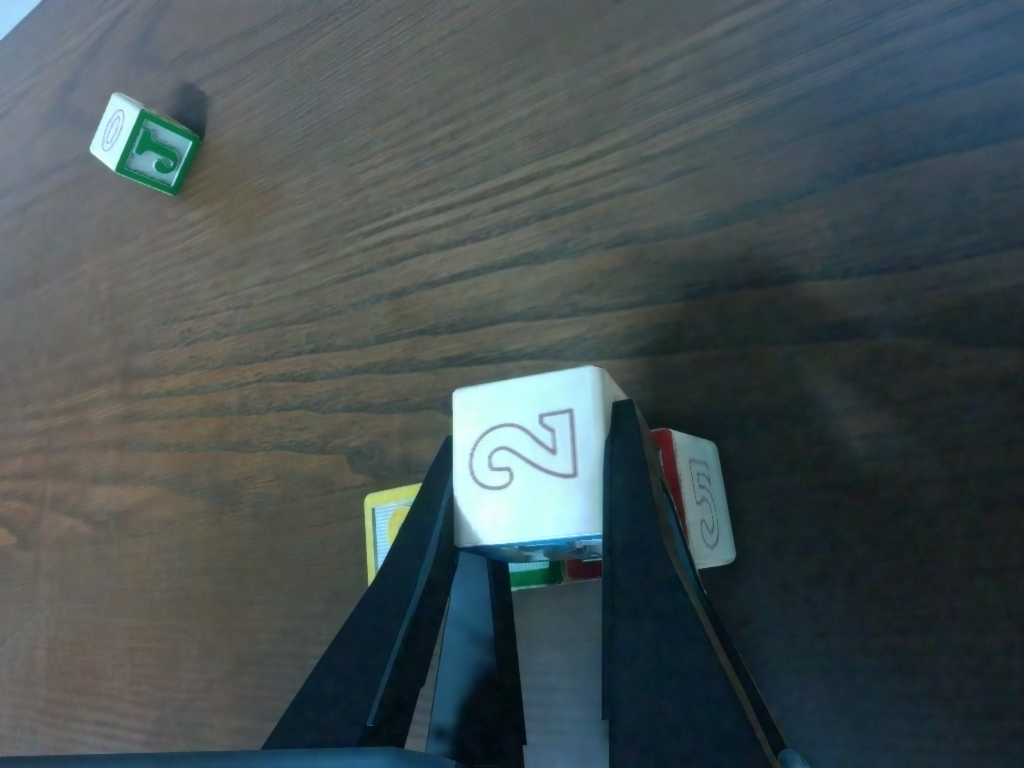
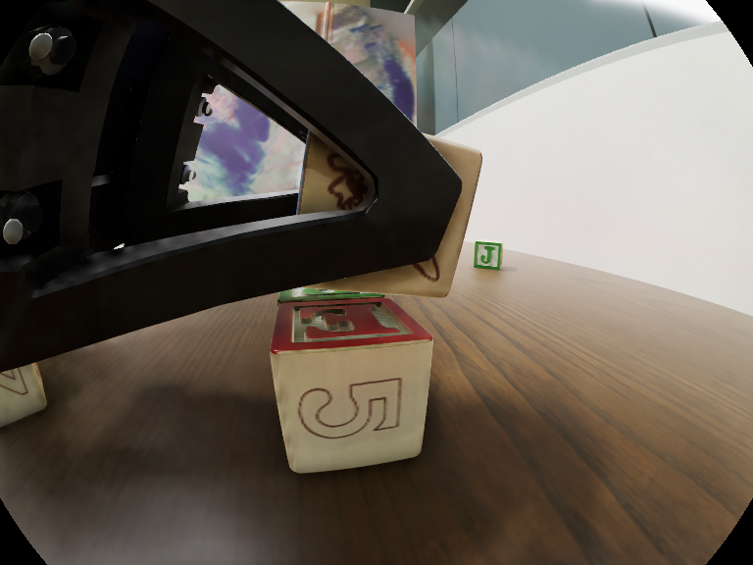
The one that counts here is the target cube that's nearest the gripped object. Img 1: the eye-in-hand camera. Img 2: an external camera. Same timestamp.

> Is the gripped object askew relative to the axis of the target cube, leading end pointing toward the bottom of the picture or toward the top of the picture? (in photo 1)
Down
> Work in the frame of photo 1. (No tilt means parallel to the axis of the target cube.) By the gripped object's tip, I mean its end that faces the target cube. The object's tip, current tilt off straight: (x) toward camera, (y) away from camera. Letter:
y
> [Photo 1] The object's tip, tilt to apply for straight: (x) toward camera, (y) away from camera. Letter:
x
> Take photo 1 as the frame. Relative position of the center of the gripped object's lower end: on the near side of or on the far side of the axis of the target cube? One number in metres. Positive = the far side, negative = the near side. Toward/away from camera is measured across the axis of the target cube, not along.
0.0052
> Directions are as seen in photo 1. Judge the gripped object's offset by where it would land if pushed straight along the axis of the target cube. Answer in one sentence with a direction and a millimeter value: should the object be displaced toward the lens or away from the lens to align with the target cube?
It should be displaced 5.2 mm toward the lens.
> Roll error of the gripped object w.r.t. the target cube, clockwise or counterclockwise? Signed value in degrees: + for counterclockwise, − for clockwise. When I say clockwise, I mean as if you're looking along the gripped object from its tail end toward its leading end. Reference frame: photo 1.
-1
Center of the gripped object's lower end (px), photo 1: (575, 486)
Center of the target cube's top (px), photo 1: (617, 505)
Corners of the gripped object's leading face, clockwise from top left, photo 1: (509, 428), (637, 409), (651, 553), (513, 564)
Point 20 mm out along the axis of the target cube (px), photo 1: (573, 503)
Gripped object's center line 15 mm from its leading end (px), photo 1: (552, 472)
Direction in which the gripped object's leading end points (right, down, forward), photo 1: [0.38, 0.31, 0.87]
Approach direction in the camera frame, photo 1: [0.55, 0.16, 0.82]
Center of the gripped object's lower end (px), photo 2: (359, 267)
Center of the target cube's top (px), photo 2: (343, 317)
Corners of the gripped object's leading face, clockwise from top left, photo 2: (295, 242), (402, 253), (446, 302), (289, 291)
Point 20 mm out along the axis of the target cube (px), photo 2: (343, 223)
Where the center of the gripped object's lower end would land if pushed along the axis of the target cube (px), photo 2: (359, 310)
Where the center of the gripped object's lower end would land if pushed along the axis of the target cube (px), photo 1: (596, 488)
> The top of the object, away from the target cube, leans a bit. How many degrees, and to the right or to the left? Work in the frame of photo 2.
9° to the right
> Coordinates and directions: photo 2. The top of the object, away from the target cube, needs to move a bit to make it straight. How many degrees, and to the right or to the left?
9° to the left
